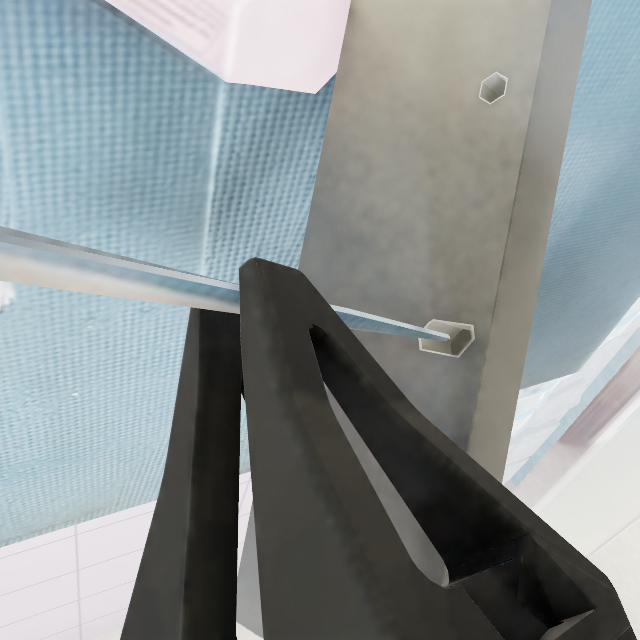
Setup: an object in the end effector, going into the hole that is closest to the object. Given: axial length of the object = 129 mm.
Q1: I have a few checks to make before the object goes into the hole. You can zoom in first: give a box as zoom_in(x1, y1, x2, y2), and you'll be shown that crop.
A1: zoom_in(340, 230, 520, 410)
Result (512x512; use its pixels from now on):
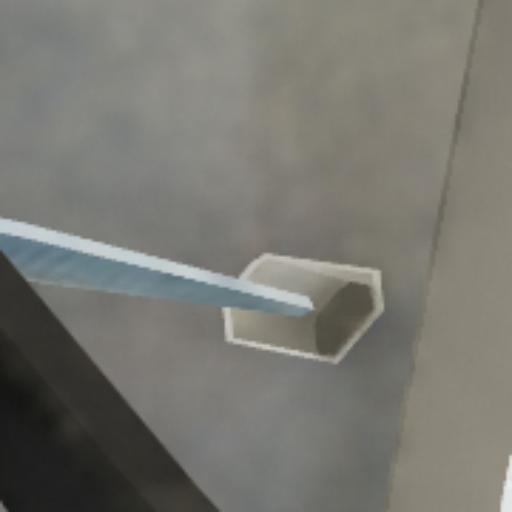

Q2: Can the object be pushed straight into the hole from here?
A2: No. Tilt the object's back end 5.5° away from the camera, pivoting on its leading end. Then guide it straight in.

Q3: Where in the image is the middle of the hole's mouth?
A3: (300,307)

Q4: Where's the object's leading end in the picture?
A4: (270,301)

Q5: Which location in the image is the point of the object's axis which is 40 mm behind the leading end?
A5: (34,256)

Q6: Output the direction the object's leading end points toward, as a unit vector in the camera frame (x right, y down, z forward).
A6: [0.58, 0.11, 0.80]

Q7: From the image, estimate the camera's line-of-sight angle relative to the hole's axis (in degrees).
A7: 31.8°

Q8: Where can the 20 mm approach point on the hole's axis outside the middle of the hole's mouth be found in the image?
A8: (182,277)

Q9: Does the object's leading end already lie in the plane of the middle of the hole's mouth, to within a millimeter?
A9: no

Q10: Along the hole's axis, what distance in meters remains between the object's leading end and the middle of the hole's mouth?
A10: 0.0055 m

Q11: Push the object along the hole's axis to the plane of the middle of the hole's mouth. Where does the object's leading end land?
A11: (300,308)

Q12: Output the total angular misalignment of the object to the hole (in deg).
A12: 5.7°
